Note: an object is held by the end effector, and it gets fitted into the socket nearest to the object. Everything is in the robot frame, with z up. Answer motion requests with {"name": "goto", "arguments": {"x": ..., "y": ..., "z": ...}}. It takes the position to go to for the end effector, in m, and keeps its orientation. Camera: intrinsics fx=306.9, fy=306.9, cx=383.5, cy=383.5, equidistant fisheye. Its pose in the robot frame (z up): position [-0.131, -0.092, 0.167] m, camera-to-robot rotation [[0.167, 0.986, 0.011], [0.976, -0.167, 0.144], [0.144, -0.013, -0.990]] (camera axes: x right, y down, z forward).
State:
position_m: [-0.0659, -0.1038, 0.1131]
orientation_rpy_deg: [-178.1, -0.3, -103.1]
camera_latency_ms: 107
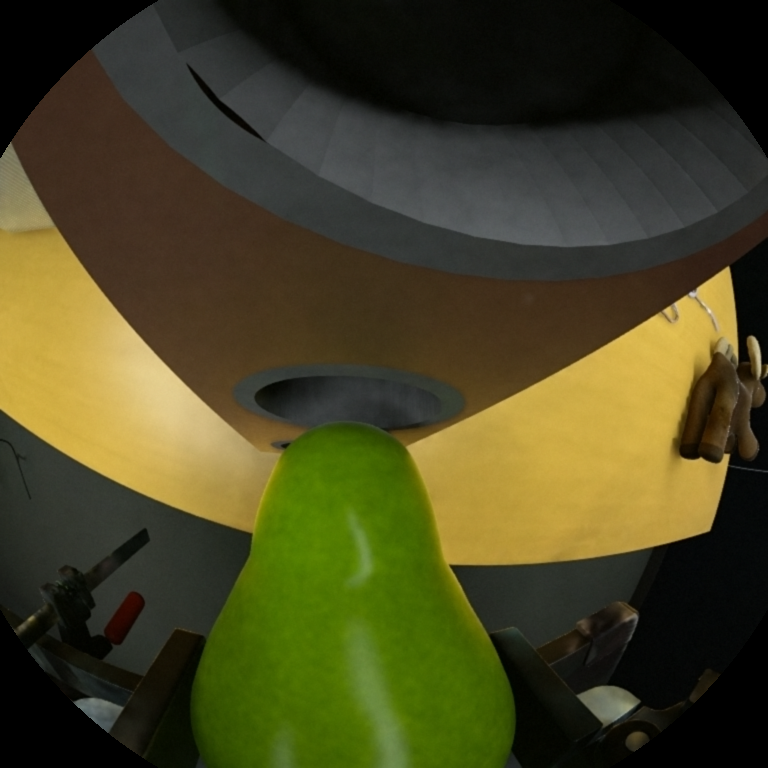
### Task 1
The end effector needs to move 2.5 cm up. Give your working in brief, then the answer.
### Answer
Now at [-0.0659, -0.1038, 0.1131]
Move by [0.0000, 0.0000, 0.0250]
x: -0.0659 + 0.0000 = -0.0659
y: -0.1038 + 0.0000 = -0.1038
z: 0.1131 + 0.0250 = 0.1381
So: {"name": "goto", "arguments": {"x": -0.0659, "y": -0.1038, "z": 0.1381}}
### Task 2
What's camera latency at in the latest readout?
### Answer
107 ms
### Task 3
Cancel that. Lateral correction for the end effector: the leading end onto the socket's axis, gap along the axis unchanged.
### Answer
{"name": "goto", "arguments": {"x": -0.0674, "y": -0.1036, "z": 0.1175}}
